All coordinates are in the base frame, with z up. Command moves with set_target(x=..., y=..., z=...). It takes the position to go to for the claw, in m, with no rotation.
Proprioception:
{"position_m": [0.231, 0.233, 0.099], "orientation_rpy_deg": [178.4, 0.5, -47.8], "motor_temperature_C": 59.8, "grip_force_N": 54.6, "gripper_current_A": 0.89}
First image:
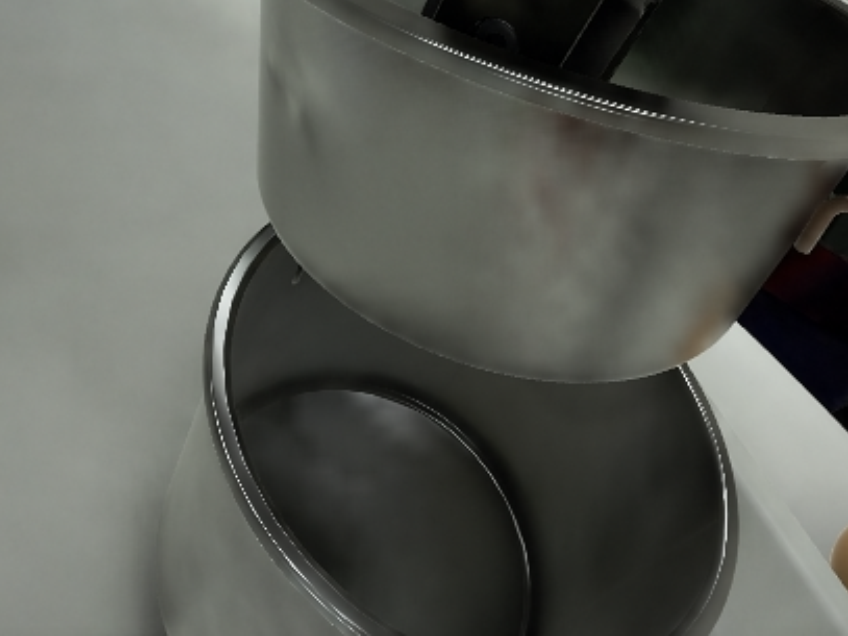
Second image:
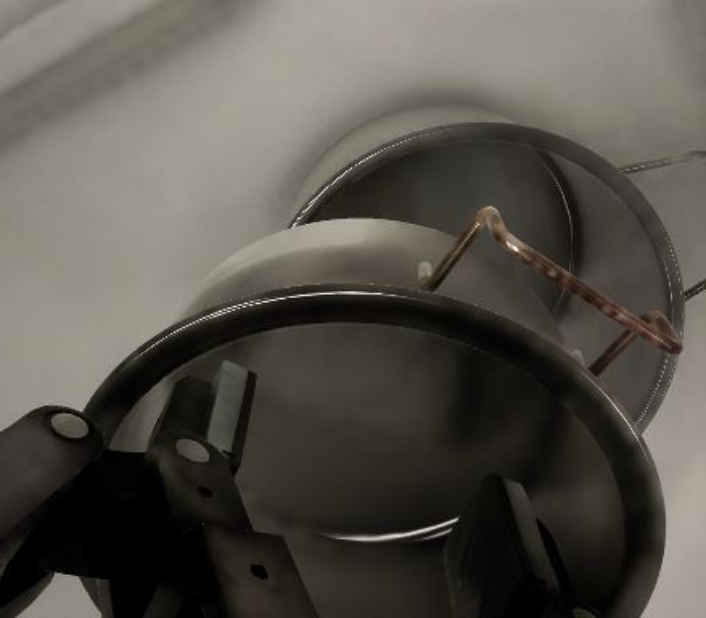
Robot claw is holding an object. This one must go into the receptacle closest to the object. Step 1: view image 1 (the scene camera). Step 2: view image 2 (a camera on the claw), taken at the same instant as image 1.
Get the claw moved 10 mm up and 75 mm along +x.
set_target(x=0.306, y=0.233, z=0.109)

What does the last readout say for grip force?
54.6 N
